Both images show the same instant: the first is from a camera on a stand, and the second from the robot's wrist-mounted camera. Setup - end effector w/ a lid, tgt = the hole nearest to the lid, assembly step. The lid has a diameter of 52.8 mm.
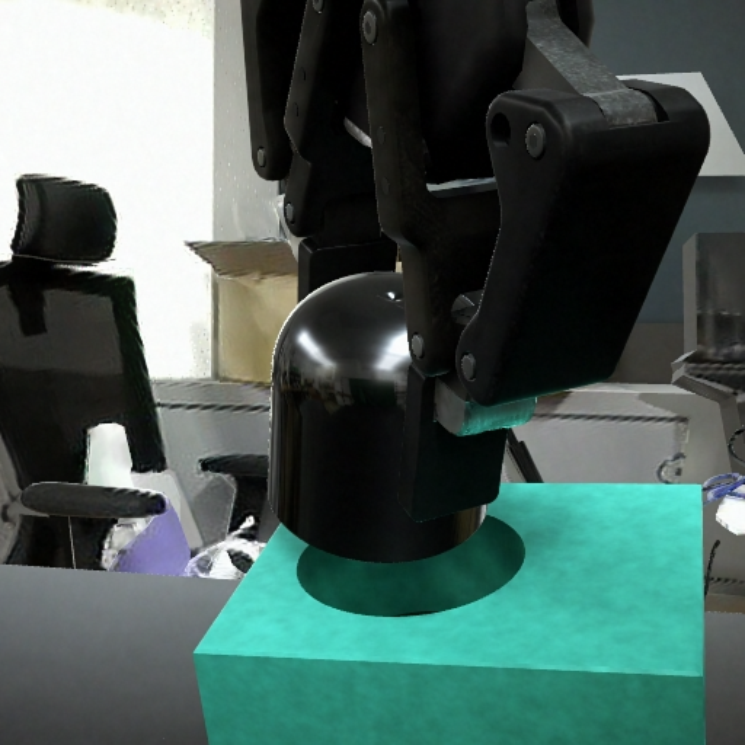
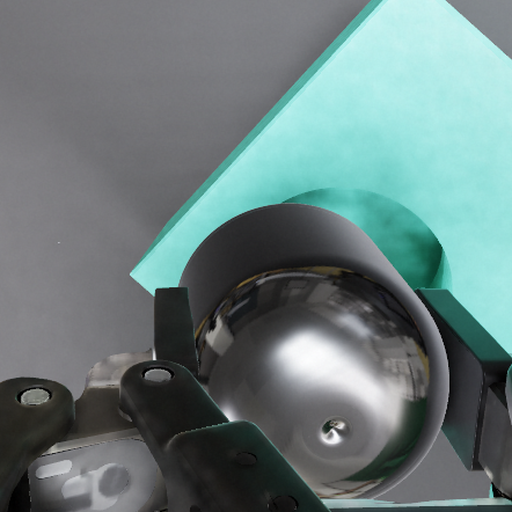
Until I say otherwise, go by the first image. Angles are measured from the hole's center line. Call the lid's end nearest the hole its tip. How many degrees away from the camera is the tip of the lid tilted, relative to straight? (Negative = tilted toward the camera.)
13.2°
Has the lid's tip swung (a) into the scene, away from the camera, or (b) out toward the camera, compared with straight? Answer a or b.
a
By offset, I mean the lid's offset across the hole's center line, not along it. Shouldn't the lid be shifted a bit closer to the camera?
Yes
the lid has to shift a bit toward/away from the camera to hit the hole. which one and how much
toward, 11.3 mm
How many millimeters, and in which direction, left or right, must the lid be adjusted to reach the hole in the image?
5.8 mm, right
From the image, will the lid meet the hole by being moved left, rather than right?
No
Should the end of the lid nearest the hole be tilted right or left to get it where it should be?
right
